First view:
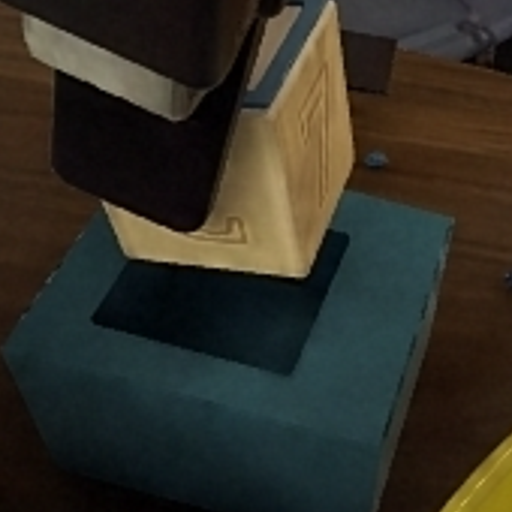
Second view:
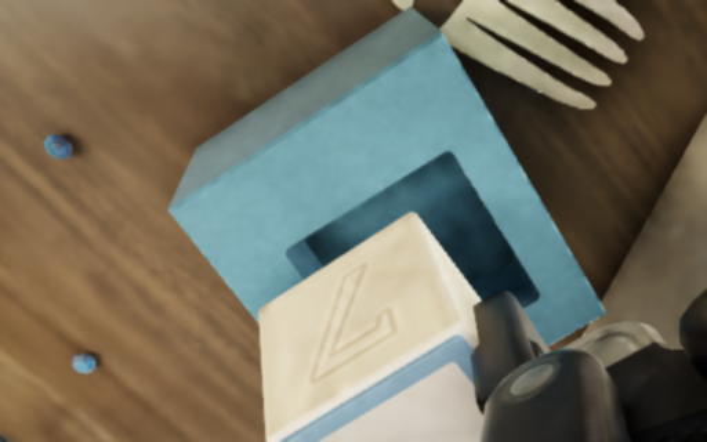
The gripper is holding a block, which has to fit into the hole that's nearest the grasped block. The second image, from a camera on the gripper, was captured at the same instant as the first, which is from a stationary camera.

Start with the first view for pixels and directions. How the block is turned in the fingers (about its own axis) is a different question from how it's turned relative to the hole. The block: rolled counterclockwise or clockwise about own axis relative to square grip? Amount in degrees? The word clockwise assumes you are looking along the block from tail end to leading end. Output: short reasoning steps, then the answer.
Across its leading end, its midline runs from (161, 198) to (334, 217)
Square in the fingers, that would run from (161, 198) to (334, 217)
So it's rolled about 0°
Final answer: 0°
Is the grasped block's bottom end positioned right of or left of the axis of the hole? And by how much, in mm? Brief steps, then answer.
Leading end at (246, 208), hole at (229, 275)
Gap along the axis ≈ 9.5 mm
Pushed straight in, it lands at (248, 247)
Its miss has a component of 21.9 px right
Scale that way ≈ 5.92 px/mm
Offset = 21.9 / 5.92 = 3.7 mm
Final answer: 3.7 mm right
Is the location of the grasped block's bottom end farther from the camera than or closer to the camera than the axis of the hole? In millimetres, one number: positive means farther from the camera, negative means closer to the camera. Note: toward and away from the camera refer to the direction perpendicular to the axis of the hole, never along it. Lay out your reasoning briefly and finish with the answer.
The first view: leading end at (246, 208), hole at (229, 275)
The second view: leading end at (383, 318), hole at (415, 275)
Let g be the gap along the axis, d the offset away from the first view's camera, and s the offset to the right in the first view
s ≈ 3.7 mm
In the first view it looks 11.0 mm out along the axis: 0.67 g + 0.74 d - 0.01 s = 11.0
In the second view it looks -7.3 mm across the axis (right is positive): -0.78 d - 0.63 s = -7.3
Solving: g = 9.4 mm, d = 6.4 mm
Final answer: 6.4
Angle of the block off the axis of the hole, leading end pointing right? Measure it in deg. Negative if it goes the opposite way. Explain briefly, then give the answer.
Leading end at (246, 208)
10 mm back along its center line: (233, 158)
If it were straight, that would be at (243, 160)
The difference has a component of 9.7 px left
At about 6.53 px/mm, that's 9.7 / 6.53 = 1.5 mm
Its tail end leans asin(1.5 / 10) = 9° that way, so its leading end points right
Final answer: 9
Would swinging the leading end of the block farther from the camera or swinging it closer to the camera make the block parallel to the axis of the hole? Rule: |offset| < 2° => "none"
Farther
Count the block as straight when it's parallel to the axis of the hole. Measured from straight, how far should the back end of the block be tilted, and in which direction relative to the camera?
4°, toward the camera
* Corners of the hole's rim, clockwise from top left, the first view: (174, 187), (352, 235), (292, 377), (88, 322)
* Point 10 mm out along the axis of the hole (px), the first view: (225, 233)
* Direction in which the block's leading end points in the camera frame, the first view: [0.02, 0.62, 0.78]
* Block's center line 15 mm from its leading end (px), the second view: (401, 378)
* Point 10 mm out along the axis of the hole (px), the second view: (424, 301)
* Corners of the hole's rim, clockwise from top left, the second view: (282, 251), (449, 147), (542, 297), (385, 388)
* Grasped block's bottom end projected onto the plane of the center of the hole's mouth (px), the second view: (378, 292)
